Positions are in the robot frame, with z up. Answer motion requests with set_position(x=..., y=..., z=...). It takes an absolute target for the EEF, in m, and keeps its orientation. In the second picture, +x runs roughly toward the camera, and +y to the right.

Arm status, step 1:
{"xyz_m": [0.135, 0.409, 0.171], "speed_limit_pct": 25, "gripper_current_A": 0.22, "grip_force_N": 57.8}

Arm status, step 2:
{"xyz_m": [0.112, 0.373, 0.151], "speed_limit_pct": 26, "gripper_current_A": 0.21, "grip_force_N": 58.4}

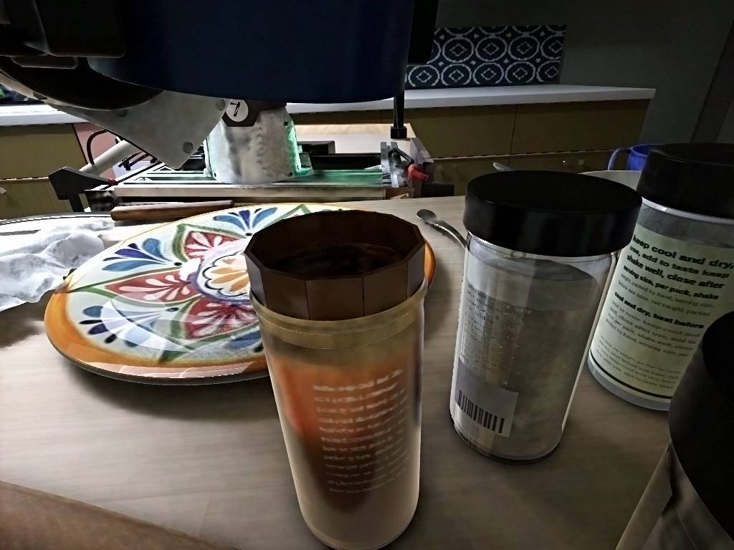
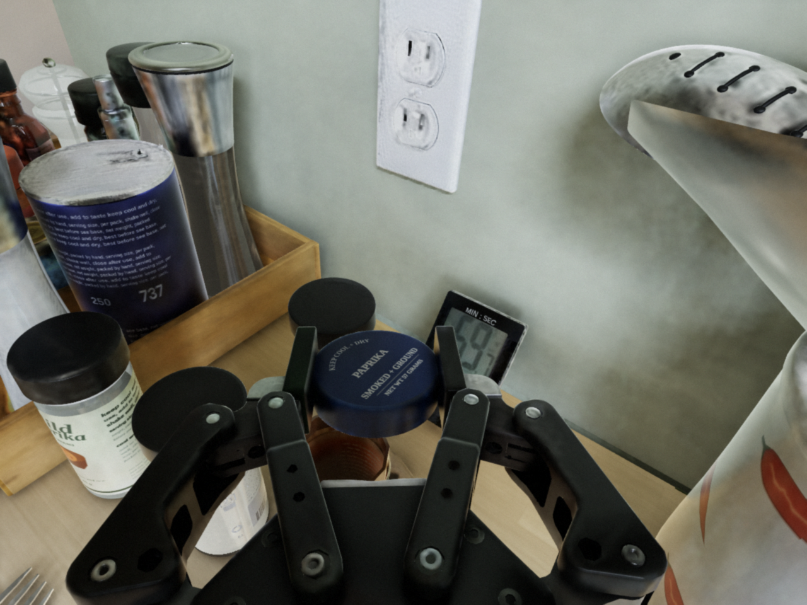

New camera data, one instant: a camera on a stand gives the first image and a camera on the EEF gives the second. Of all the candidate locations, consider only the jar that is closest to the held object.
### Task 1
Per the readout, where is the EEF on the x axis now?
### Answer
0.112 m

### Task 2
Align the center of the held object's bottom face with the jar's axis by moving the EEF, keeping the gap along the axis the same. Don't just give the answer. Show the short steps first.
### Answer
Now at [0.112, 0.373, 0.151]
Move by [0.001, -0.015, 0.000]
x: 0.112 + 0.001 = 0.113
y: 0.373 - 0.015 = 0.358
z: 0.151 + 0.000 = 0.151
Answer: set_position(x=0.113, y=0.358, z=0.151)

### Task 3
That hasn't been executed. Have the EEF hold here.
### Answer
set_position(x=0.112, y=0.373, z=0.151)

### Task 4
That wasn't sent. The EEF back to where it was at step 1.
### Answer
set_position(x=0.135, y=0.409, z=0.171)
